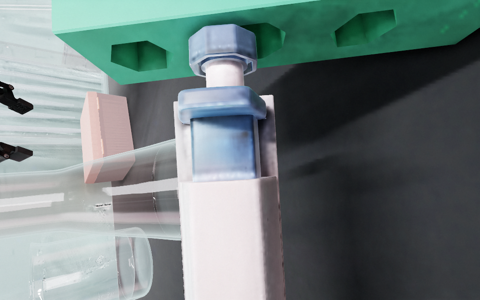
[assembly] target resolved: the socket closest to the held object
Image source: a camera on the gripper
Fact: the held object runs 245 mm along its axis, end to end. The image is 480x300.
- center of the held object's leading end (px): (223, 41)
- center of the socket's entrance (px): (251, 44)
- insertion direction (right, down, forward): [-0.11, -0.99, 0.13]
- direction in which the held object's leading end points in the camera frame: [-0.06, -1.00, 0.07]
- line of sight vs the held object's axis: 63.0 degrees
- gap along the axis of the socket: 1.4 mm
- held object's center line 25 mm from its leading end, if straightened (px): (232, 132)
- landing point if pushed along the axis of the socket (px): (222, 36)
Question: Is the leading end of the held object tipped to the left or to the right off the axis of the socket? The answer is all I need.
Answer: right
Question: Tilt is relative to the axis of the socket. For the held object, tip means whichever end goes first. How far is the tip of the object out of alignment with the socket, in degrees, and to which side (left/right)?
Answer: 3.1 degrees, right
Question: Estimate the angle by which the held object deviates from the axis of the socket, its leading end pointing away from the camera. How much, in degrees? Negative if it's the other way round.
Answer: -3.5
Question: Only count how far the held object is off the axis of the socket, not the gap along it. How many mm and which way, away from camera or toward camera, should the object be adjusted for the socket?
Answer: 5.9 mm away from the camera.
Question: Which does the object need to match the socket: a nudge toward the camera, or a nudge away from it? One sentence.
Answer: It needs a nudge away from the camera.
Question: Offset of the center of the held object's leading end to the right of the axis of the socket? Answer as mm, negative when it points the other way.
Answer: -7.8
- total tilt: 4.7 degrees
